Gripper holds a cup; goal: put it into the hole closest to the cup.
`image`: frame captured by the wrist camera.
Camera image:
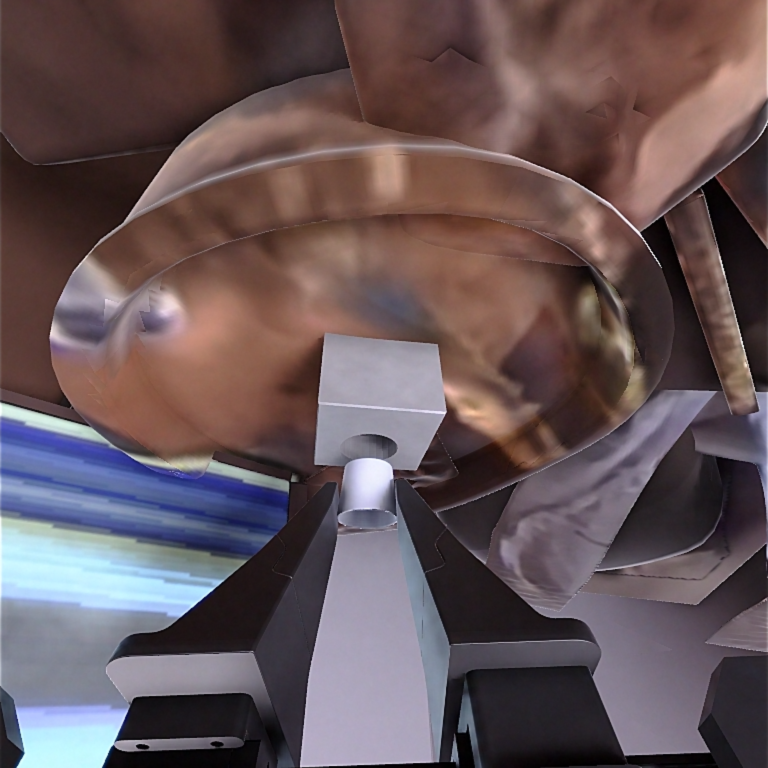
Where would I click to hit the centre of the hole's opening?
(368,448)

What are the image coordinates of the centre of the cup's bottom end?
(368,468)

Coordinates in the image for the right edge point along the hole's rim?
(397,448)

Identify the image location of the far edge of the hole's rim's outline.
(368,461)

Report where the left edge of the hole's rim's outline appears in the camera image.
(339,448)

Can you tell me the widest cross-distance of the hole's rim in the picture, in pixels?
58

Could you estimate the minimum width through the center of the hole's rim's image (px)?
28

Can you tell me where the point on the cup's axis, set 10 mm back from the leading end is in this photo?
(368,493)

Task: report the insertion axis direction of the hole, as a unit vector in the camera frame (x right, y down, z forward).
[-0.02, -0.80, 0.61]

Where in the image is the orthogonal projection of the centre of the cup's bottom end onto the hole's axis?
(368,463)

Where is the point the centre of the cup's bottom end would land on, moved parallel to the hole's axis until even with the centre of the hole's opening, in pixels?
(368,453)

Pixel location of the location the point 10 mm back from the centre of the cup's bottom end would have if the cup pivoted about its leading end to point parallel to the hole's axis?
(368,493)

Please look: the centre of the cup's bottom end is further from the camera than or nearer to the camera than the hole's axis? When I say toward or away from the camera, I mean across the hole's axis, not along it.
Further

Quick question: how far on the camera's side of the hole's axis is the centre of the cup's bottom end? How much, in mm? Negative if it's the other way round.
-4
